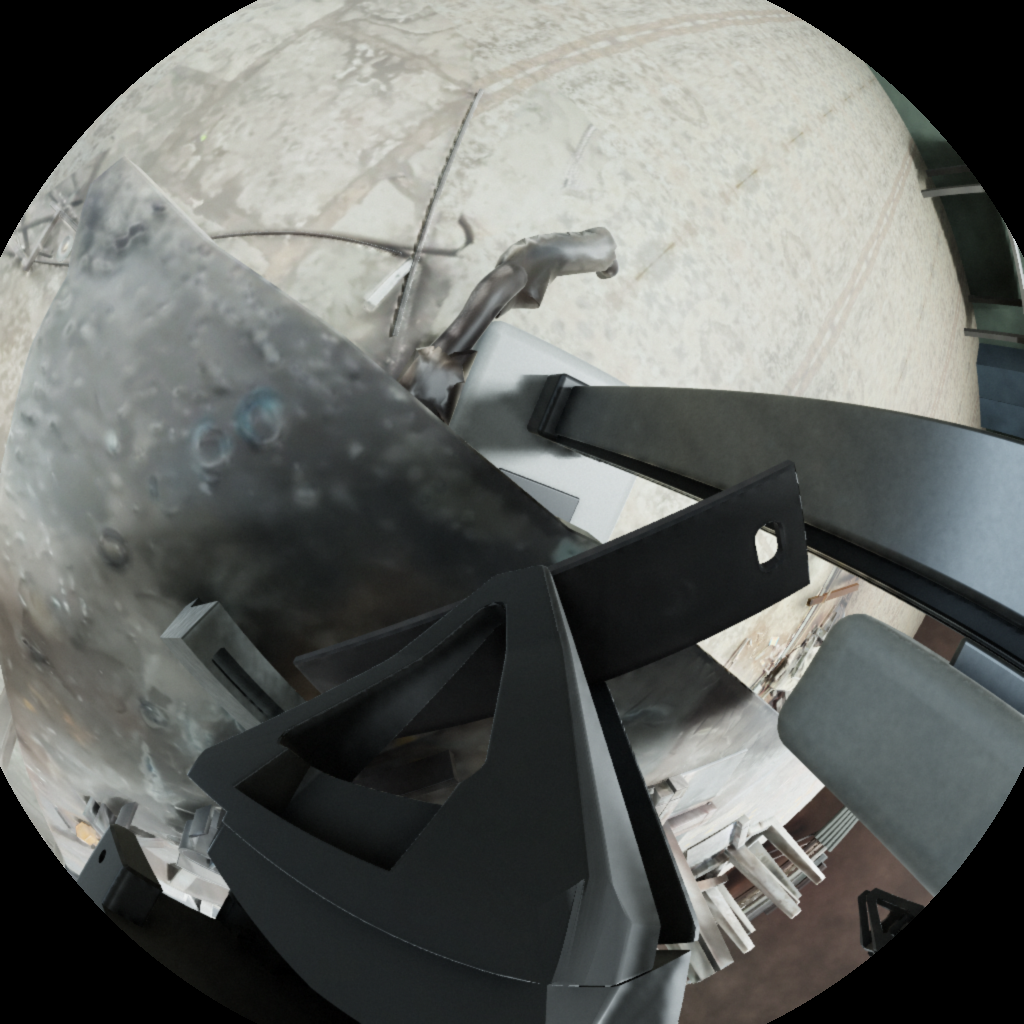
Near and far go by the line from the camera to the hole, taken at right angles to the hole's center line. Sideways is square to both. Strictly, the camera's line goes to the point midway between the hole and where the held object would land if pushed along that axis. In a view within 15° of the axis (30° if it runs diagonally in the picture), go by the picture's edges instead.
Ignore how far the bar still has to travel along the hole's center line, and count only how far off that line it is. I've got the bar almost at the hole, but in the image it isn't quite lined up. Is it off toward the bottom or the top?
top
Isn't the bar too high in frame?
Yes
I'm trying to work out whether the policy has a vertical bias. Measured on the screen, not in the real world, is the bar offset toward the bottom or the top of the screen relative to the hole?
Top
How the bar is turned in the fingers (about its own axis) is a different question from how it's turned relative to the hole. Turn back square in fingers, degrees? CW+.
-2°
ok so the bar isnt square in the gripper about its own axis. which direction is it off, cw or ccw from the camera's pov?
cw
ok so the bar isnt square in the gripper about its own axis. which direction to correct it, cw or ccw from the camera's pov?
ccw
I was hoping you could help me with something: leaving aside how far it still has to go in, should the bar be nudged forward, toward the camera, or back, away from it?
forward
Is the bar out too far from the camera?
Yes
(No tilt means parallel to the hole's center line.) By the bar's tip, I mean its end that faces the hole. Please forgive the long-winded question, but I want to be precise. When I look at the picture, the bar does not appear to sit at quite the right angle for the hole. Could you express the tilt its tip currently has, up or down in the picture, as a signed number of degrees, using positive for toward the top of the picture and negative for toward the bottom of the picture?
-15°
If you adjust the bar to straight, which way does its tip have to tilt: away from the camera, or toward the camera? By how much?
Away from the camera, 9 degrees
